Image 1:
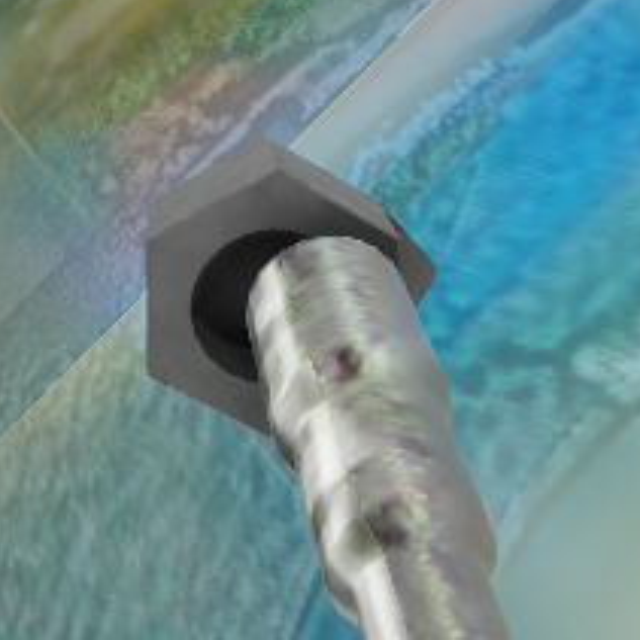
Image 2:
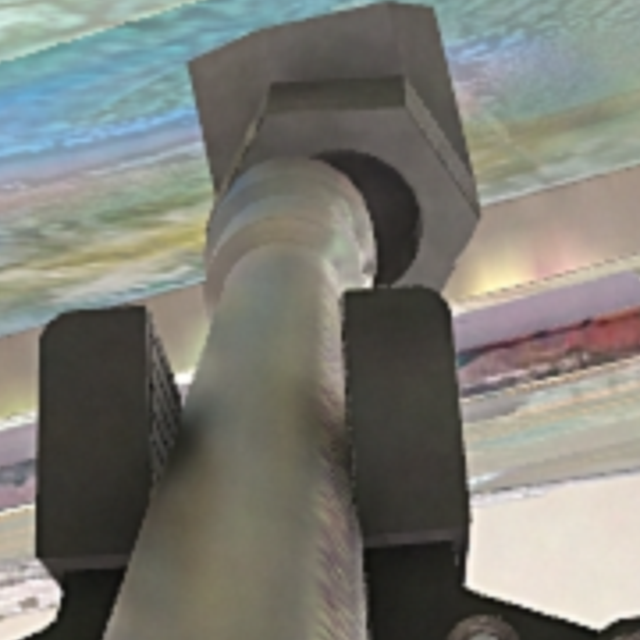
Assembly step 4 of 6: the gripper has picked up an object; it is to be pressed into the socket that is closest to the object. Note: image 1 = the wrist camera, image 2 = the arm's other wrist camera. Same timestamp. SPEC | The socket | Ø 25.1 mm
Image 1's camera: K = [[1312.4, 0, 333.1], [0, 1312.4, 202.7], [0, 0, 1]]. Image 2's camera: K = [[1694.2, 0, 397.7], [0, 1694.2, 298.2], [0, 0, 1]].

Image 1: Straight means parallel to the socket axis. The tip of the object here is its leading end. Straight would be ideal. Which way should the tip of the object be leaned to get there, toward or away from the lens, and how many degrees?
Away from the lens, 10°
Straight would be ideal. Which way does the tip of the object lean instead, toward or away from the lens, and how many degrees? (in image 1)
Toward the lens, 10°
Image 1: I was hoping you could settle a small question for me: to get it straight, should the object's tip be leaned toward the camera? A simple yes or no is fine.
No
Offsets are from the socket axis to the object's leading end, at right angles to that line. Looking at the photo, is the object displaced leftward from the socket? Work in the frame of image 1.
No
